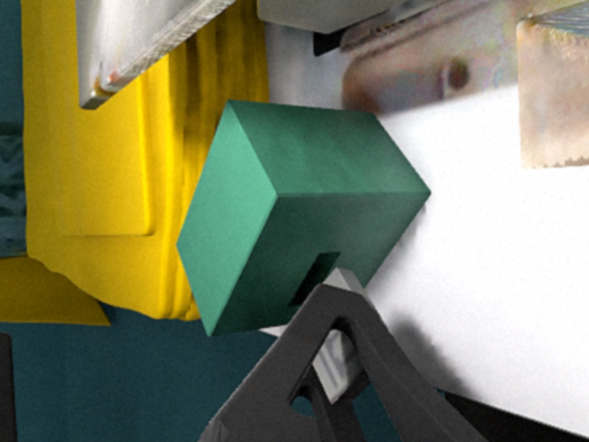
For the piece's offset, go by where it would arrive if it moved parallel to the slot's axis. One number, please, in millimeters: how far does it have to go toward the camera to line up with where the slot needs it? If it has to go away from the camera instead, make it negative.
+2.8 mm

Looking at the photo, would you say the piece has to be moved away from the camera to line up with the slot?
No

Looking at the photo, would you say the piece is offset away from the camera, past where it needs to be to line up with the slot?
Yes

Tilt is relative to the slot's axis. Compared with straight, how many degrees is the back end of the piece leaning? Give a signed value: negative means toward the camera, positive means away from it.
-6°

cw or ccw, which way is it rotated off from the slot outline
cw

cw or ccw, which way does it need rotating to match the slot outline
ccw

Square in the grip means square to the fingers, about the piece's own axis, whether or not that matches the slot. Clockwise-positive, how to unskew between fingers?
-16°

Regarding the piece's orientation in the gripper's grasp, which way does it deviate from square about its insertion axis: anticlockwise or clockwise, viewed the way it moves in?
Clockwise

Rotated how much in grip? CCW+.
-16°
